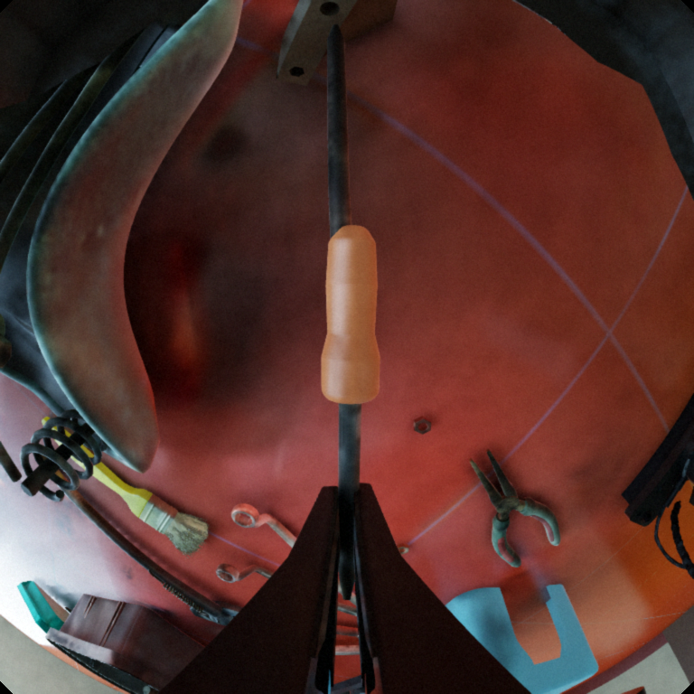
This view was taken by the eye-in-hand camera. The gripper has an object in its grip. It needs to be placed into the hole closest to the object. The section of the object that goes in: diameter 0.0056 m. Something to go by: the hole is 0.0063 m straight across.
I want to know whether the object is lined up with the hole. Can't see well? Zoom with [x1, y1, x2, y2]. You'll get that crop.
[270, 0, 390, 120]
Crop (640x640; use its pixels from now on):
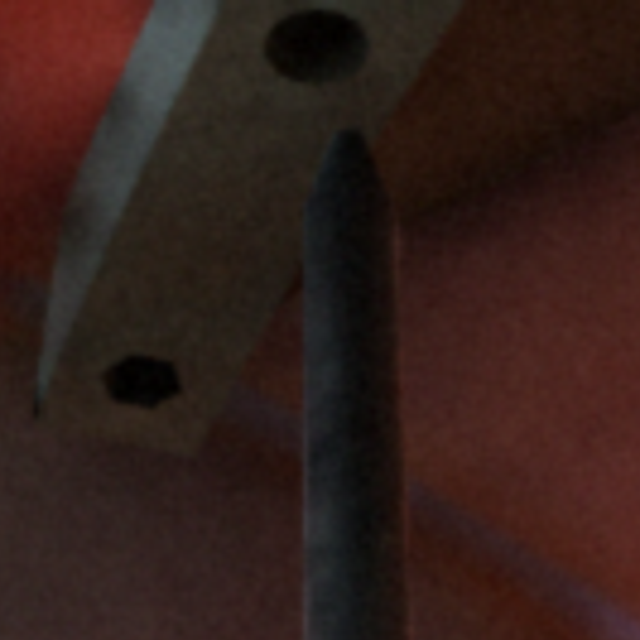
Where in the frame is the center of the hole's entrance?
(316,47)
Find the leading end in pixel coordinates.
(348,138)
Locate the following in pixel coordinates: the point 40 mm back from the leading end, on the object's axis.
(346,605)
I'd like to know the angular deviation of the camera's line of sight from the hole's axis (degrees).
31°
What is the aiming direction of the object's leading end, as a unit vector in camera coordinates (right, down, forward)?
[-0.01, -0.99, -0.11]
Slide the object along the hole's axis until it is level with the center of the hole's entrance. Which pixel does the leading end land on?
(348,114)
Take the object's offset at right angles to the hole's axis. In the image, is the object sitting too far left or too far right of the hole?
Right
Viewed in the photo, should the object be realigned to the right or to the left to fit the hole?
Left
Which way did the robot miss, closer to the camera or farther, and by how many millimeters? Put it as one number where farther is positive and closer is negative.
+5.7 mm
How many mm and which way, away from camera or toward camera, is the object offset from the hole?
5.7 mm away from the camera.
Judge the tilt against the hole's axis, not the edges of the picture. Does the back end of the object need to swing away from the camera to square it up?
No
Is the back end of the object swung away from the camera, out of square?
Yes
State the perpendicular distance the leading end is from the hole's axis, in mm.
6.1 mm
